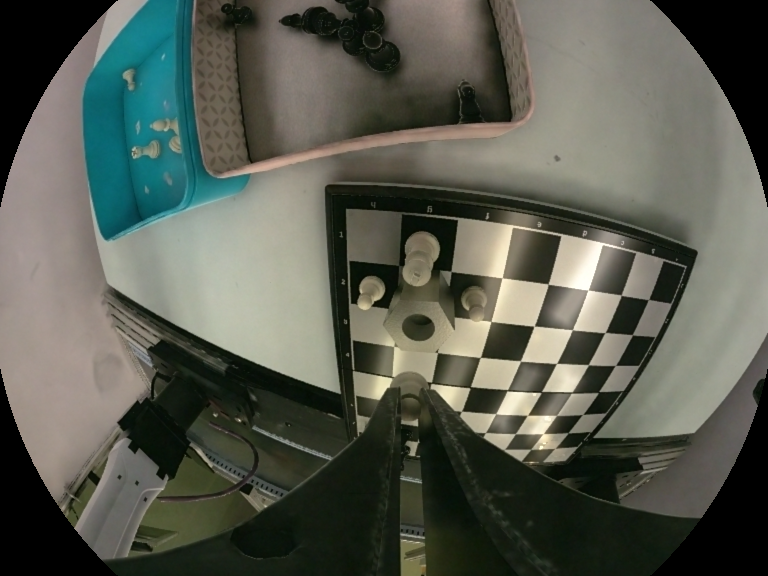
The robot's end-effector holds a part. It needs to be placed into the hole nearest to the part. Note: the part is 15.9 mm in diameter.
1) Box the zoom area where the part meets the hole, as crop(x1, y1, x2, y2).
crop(280, 240, 500, 460)
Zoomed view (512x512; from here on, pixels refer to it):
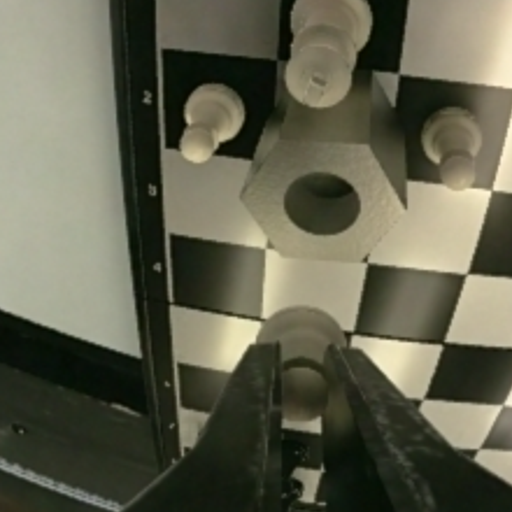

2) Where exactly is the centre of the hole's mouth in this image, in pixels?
[321, 205]

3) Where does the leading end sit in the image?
[300, 346]

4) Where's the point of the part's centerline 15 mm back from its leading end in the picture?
[300, 381]

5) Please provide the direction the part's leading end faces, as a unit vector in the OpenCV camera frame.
[0.09, 0.00, 1.00]

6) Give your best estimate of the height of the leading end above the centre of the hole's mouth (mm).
36.6 mm

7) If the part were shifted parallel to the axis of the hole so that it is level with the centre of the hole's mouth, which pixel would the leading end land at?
[322, 223]

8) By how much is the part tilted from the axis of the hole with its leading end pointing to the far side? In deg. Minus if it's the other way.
+27.8

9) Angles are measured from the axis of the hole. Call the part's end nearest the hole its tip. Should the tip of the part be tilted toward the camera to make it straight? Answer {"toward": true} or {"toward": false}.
{"toward": true}

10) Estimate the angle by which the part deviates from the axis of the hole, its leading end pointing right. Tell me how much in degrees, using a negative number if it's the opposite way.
-3.6

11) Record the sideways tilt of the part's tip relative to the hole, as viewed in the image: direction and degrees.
Left, 3.6°

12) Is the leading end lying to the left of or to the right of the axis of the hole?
Right

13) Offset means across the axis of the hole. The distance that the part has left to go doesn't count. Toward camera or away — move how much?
4.8 mm toward the camera.
